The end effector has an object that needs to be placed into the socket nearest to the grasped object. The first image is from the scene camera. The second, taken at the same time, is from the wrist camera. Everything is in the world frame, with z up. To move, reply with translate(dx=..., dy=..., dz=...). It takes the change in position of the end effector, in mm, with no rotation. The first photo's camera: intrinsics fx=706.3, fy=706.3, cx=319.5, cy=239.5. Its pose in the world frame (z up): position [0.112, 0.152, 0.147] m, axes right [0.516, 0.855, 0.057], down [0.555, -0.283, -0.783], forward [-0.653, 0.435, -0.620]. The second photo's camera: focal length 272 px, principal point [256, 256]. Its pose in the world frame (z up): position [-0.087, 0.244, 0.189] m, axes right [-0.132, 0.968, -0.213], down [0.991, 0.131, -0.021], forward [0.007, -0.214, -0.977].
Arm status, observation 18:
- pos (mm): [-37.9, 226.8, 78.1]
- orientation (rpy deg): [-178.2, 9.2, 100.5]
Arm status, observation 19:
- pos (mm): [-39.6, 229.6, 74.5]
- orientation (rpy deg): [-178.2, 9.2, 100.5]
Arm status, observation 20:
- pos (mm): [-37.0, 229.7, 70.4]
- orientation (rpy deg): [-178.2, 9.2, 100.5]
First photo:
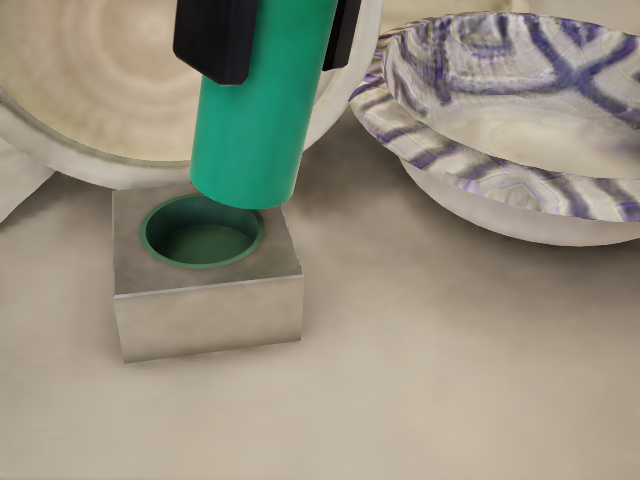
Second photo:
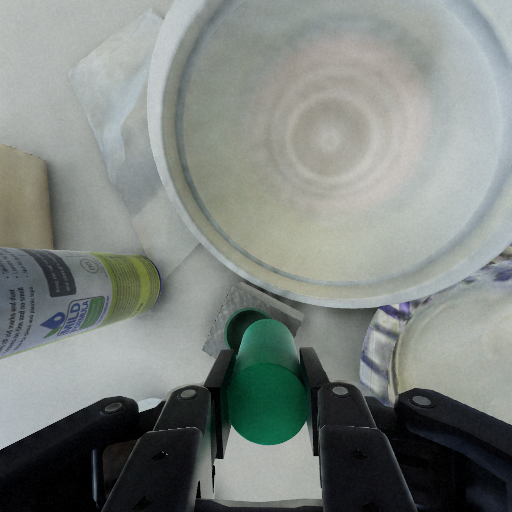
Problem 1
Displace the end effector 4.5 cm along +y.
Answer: translate(dx=0.0, dy=45.0, dz=0.0)
